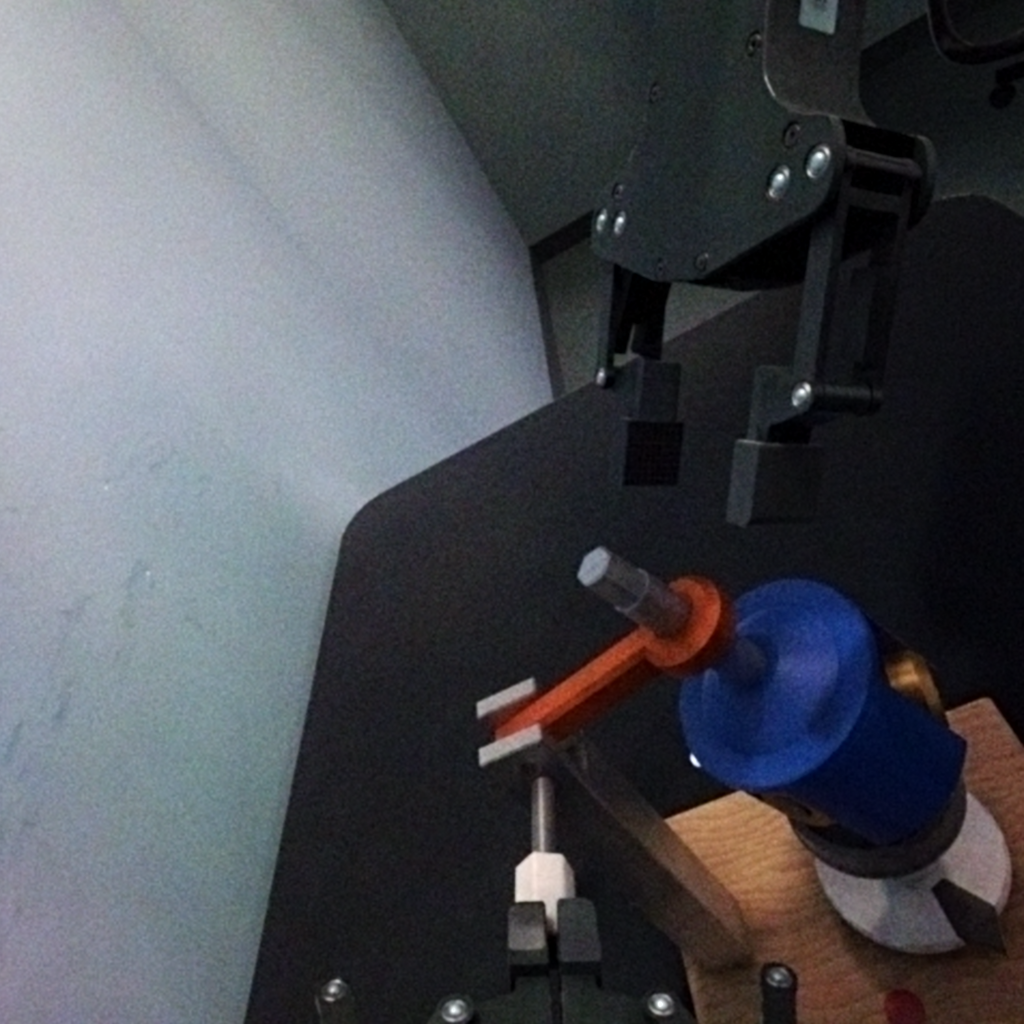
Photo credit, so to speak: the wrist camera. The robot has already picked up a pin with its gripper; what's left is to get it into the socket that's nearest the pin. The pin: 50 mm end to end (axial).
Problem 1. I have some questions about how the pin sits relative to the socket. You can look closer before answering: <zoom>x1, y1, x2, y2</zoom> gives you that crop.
<zoom>470, 730, 640, 900</zoom>
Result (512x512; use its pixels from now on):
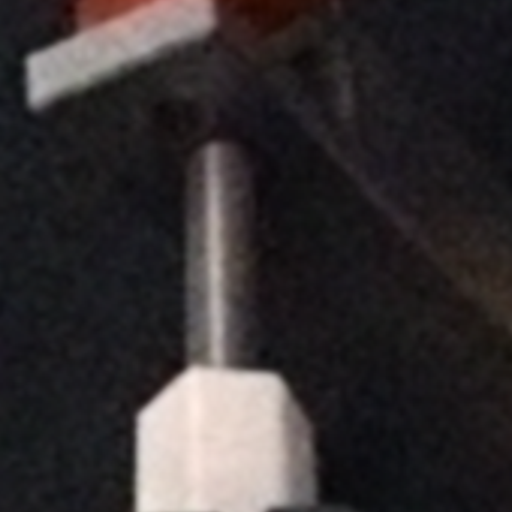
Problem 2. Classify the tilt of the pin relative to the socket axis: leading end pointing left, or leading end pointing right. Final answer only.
Right
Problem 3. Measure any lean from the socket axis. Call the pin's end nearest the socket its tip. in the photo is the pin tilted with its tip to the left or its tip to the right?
right
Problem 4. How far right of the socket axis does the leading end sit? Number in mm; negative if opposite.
3.8
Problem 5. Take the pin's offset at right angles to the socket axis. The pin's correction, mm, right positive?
-3.8 mm
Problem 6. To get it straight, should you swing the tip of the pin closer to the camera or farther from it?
closer
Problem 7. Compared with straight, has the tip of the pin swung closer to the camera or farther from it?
farther
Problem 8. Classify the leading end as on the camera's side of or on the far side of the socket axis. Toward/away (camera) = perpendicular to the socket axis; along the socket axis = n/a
Far side
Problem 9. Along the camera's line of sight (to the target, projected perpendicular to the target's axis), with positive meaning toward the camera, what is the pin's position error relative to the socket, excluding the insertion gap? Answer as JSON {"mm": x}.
{"mm": -1.8}
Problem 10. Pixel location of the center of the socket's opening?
(174,122)
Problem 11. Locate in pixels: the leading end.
(219,159)
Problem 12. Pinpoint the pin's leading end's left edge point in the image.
(186,161)
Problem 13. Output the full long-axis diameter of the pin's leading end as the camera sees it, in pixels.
65 px
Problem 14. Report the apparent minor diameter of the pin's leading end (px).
48 px
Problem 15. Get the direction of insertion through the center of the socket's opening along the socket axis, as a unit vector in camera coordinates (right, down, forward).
[-0.06, -0.61, 0.79]
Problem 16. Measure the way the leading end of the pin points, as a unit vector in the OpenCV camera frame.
[0.02, -0.46, 0.89]
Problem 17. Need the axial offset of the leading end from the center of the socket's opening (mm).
3.2 mm
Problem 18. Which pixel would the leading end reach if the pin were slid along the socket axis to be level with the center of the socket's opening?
(216,129)
